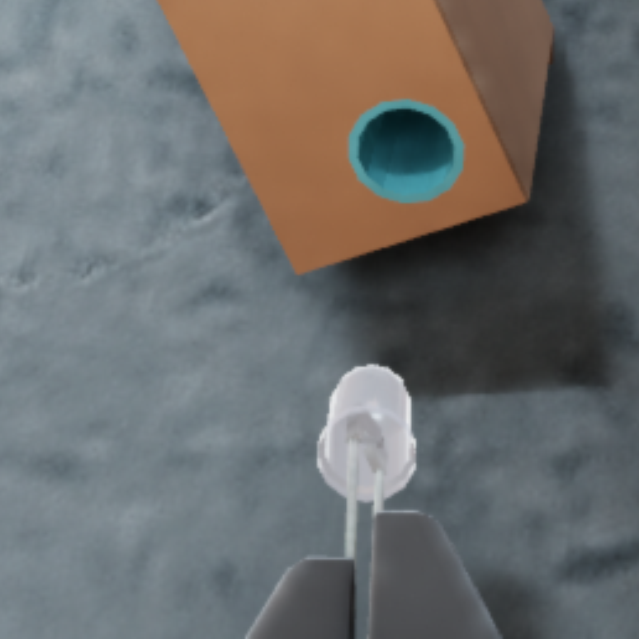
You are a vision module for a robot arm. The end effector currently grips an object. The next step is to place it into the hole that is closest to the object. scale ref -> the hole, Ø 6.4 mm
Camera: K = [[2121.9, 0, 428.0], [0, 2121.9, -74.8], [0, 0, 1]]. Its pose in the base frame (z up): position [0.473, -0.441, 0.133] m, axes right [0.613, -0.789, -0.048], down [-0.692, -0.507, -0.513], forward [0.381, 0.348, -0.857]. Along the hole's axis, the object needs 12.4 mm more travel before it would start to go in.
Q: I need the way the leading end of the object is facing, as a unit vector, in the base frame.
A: [0.55, 0.45, -0.70]
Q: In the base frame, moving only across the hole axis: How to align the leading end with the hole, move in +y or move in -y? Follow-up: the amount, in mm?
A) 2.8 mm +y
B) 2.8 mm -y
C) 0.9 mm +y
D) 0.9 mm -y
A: A
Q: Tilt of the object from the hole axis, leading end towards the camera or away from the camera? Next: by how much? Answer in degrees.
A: away, 9°
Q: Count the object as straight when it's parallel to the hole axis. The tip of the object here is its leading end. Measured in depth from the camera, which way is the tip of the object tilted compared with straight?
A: Away from the camera
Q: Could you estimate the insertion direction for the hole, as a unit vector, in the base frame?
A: [0.68, 0.42, -0.60]
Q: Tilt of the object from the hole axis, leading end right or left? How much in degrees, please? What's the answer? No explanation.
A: left, 4°
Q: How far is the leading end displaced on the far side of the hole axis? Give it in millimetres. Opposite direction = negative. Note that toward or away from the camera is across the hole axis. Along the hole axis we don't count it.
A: +9.6
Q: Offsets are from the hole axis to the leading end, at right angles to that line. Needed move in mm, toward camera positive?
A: 9.6 mm
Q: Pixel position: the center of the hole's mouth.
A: (405, 151)
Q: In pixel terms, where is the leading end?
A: (372, 388)
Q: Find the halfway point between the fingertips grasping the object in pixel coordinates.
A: (364, 627)
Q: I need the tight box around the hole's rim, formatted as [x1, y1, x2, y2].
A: [357, 109, 454, 194]
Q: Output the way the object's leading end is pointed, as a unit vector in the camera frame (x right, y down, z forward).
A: [0.01, -0.25, 0.97]
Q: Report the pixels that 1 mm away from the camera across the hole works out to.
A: 13.5
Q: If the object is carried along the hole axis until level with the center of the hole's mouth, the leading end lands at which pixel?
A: (398, 279)
